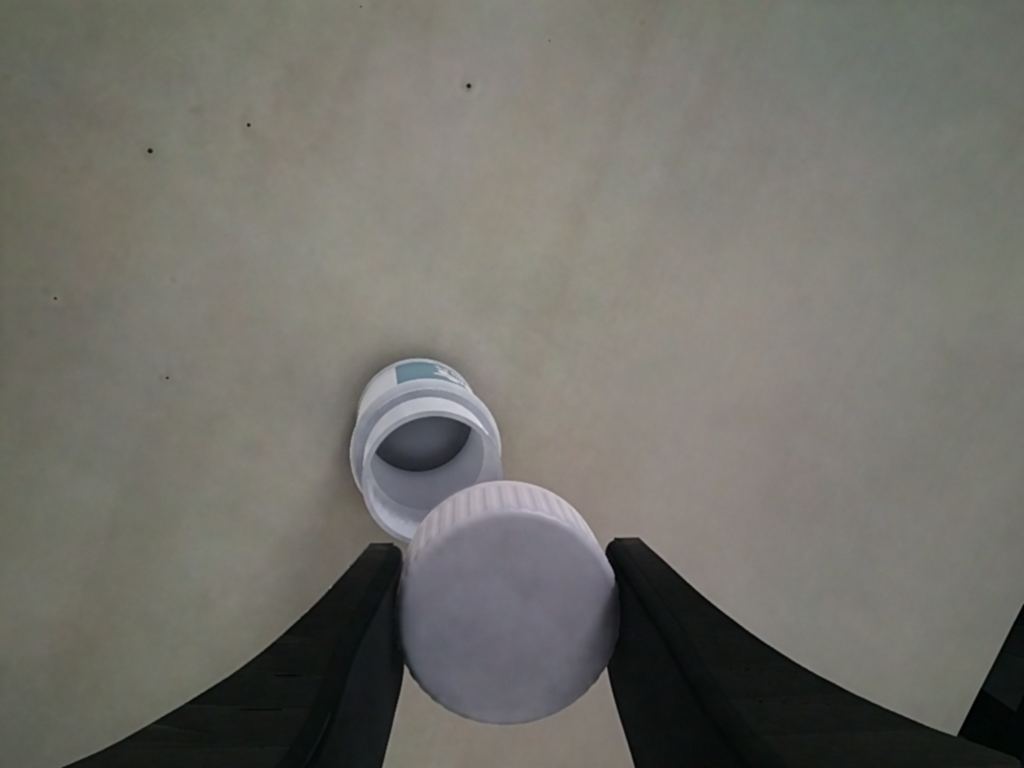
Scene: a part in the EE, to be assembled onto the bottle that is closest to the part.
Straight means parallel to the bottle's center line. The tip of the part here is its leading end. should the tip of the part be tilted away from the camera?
no

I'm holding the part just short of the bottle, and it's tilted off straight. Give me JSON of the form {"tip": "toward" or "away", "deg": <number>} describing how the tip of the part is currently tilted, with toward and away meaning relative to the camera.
{"tip": "away", "deg": 6}

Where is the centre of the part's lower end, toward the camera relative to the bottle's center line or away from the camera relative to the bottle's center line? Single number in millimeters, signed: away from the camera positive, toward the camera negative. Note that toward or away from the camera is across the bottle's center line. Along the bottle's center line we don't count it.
12

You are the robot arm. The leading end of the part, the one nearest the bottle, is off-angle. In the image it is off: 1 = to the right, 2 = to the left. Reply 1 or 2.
1

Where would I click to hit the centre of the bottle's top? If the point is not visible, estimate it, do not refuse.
[433, 479]

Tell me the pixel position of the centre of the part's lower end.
[502, 576]

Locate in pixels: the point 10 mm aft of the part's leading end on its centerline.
[506, 599]

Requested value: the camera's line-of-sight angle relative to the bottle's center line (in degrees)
17 deg

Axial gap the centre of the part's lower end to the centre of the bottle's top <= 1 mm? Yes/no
no

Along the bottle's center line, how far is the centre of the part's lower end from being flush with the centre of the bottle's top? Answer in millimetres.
30 mm

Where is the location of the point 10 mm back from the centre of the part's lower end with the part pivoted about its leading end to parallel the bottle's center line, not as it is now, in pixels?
[513, 602]

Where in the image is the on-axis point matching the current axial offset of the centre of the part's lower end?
[446, 529]

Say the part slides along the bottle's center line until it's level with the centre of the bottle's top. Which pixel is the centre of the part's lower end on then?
[479, 518]

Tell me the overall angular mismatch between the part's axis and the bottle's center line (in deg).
8 deg
